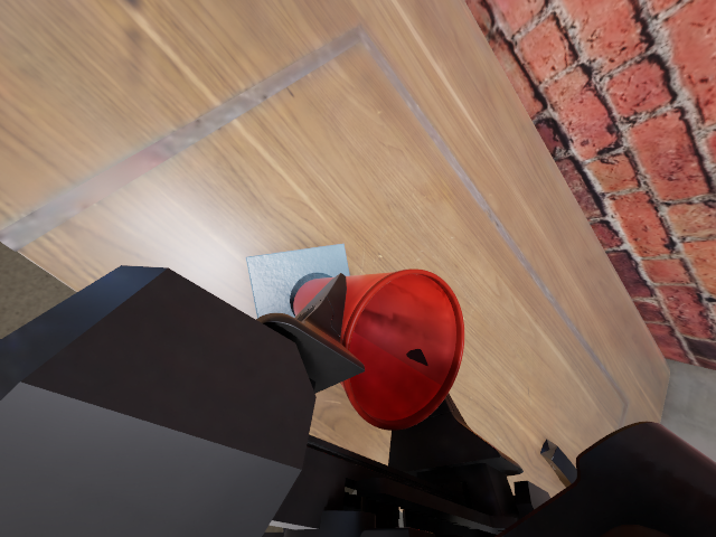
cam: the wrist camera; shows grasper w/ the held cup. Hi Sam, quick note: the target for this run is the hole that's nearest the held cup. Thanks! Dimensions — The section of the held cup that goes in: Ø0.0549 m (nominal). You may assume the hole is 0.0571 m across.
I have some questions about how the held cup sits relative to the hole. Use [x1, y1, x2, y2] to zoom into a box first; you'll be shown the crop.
[220, 220, 450, 450]
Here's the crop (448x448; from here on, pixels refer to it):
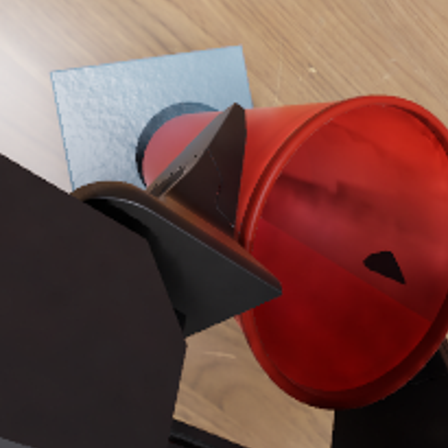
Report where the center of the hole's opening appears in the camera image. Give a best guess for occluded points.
(190, 154)
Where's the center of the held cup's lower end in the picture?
(192, 162)
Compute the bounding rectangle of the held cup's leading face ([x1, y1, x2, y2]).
[142, 113, 236, 211]
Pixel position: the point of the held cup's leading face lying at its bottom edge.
(190, 211)
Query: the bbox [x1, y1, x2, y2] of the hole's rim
[135, 102, 239, 207]
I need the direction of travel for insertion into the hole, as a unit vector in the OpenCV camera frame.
[-0.39, 0.06, 0.92]
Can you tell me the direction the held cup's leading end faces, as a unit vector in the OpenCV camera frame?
[-0.49, -0.01, 0.87]
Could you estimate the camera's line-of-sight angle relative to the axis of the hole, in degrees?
13 degrees
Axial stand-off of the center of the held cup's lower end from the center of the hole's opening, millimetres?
Unclear from nearly end-on: roughly 0 to 17 mm. A side view would help.
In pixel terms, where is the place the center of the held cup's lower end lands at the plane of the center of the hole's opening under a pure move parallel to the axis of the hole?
(188, 160)
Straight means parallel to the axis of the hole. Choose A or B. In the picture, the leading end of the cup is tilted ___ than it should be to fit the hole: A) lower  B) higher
B
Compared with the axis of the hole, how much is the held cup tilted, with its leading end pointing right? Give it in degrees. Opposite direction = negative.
-6
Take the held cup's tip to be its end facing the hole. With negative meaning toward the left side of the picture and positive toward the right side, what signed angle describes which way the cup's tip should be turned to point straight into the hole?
+6°
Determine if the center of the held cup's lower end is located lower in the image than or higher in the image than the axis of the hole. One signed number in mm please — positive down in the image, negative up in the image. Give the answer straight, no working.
3
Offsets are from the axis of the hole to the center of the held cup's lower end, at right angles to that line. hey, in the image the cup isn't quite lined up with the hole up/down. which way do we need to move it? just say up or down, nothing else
up
